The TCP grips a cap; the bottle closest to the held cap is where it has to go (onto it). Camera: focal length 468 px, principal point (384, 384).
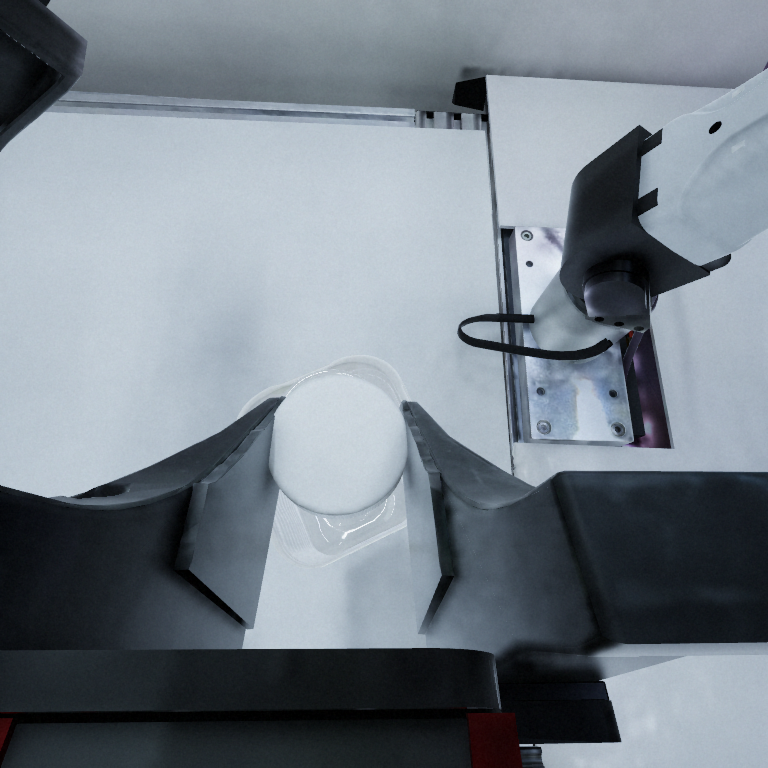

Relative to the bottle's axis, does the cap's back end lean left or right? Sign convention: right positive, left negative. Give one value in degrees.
-0.5

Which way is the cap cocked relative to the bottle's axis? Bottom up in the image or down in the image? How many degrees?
down, 1.4 deg

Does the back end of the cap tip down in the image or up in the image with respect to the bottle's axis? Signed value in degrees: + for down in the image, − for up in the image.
-1.4

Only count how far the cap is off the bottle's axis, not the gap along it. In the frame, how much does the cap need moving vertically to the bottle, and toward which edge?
10.6 mm, toward the top edge

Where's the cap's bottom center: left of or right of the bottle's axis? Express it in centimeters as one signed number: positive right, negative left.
0.34

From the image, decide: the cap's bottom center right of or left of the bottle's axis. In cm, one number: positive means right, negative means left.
0.34
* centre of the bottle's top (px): (331, 420)
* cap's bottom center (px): (339, 450)
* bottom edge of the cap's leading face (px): (337, 519)
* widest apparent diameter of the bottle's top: 112 px
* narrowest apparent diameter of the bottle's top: 107 px
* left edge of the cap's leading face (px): (272, 449)
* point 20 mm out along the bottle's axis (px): (326, 402)

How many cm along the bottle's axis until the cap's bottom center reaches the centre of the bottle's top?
Unclear from nearly end-on: about 0.00 to 1.40 cm. A look from the side would help.
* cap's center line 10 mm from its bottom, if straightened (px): (338, 443)
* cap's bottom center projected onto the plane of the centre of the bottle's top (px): (340, 454)
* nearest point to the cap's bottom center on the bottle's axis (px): (329, 415)
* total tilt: 1.5 deg
